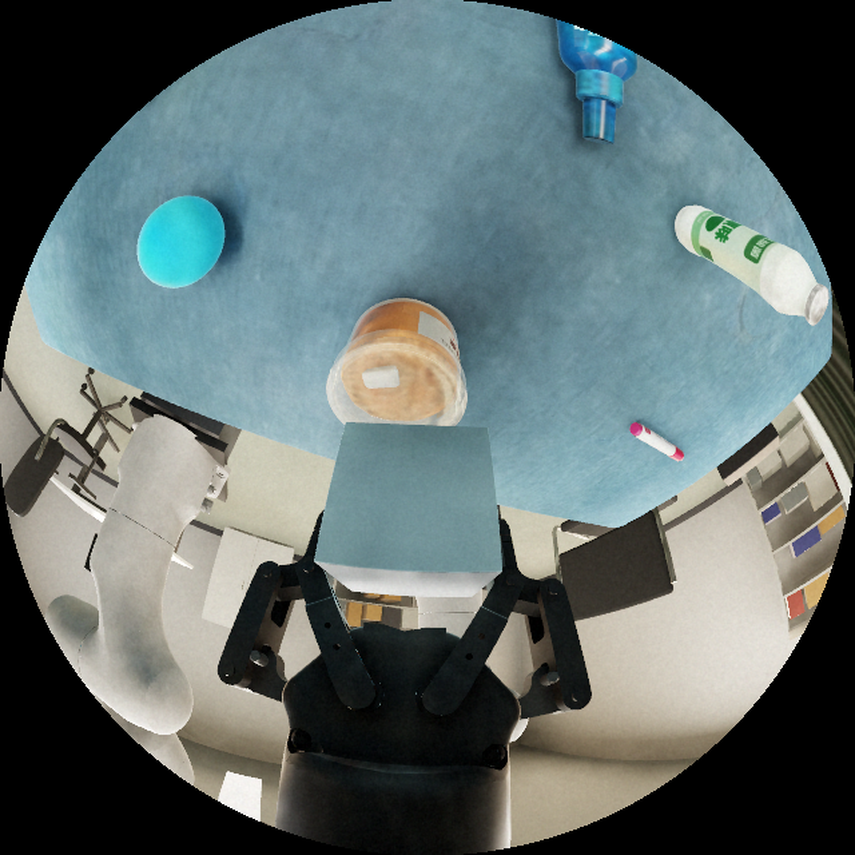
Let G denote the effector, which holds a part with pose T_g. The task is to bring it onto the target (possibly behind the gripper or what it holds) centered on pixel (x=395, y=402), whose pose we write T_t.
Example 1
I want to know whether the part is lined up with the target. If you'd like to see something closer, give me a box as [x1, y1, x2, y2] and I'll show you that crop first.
[220, 270, 600, 650]
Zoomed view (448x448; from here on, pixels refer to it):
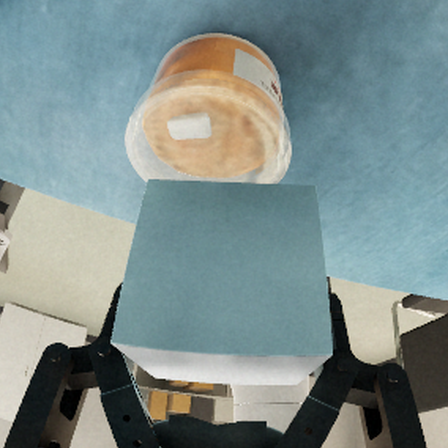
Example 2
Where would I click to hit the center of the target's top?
(206, 156)
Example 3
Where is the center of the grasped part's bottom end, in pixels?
(231, 228)
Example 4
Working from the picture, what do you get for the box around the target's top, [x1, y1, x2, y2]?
[125, 85, 291, 207]
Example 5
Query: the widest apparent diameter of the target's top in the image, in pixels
167
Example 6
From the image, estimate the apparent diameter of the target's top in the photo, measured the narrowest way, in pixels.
121
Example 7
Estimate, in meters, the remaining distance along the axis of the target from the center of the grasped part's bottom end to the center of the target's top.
0.0314 m
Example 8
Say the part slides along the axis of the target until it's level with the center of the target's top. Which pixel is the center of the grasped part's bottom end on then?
(234, 180)
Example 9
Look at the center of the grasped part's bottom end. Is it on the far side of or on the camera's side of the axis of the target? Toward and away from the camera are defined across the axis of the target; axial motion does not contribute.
Far side
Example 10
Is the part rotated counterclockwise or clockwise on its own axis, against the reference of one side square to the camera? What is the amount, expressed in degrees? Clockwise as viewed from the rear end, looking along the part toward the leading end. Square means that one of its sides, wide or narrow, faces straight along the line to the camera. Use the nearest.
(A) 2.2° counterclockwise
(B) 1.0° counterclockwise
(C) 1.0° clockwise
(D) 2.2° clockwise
A
